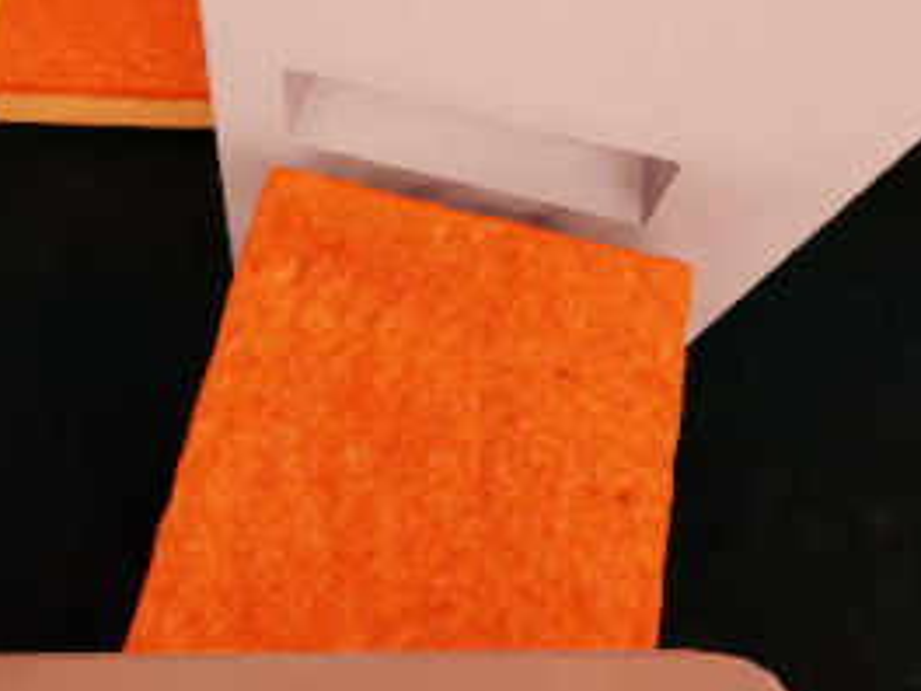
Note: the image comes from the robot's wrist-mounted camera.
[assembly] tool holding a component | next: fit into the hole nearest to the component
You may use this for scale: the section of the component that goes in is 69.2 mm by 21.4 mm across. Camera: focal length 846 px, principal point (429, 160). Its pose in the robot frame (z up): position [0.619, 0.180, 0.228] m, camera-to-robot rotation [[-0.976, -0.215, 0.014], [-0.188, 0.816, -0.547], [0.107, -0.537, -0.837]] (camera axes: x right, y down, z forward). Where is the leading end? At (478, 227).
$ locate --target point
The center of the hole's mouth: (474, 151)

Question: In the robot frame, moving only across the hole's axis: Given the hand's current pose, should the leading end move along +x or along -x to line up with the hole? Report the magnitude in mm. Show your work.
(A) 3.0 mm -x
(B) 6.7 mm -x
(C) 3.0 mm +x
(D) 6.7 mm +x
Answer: Move right ≈ -3.1 mm, along [-1.00, 0.00, 0.06]
Move to the far side ≈ 1.5 mm, along [-0.06, 0.00, -1.00]
x: -3.1 × -1.0 + 1.5 × -0.06 = 3.0 mm
So: C

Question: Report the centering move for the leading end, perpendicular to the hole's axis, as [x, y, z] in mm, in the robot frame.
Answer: [3.0, 0.0, -1.7]

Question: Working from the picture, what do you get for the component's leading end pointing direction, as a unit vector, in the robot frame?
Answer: [-0.01, -0.98, 0.21]

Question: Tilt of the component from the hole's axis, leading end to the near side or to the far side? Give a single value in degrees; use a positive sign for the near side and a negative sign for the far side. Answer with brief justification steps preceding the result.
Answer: If it were straight, the component would be seen about 61° from end-on
It's seen about 73° from end-on
Its rear end leans 73 - 61 = 12° to the far side, so its leading end points to the near side
So: 12

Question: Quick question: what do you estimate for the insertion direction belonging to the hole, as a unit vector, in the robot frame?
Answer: [0.00, -1.00, 0.00]

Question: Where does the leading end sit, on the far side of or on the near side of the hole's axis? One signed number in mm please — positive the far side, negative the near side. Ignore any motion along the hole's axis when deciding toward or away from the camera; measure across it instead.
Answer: -1.5

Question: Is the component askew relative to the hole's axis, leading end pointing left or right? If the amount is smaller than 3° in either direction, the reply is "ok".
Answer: ok

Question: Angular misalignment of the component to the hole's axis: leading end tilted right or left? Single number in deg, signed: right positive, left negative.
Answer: 1

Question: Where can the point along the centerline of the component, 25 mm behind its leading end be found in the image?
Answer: (447, 378)

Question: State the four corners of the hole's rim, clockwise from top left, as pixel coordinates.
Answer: (283, 66), (689, 164), (643, 226), (284, 140)

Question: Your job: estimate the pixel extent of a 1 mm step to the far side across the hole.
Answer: 3.2

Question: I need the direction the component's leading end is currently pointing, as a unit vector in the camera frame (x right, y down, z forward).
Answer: [0.22, -0.91, 0.36]

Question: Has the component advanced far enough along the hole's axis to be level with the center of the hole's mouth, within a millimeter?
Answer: no

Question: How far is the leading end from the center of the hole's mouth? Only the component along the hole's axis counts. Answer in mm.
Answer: 15.9 mm

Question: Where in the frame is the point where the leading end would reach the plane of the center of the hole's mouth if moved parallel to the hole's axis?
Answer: (492, 150)

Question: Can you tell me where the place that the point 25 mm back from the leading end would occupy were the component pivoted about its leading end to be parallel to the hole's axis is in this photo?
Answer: (452, 371)

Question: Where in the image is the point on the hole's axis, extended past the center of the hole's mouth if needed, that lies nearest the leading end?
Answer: (459, 228)
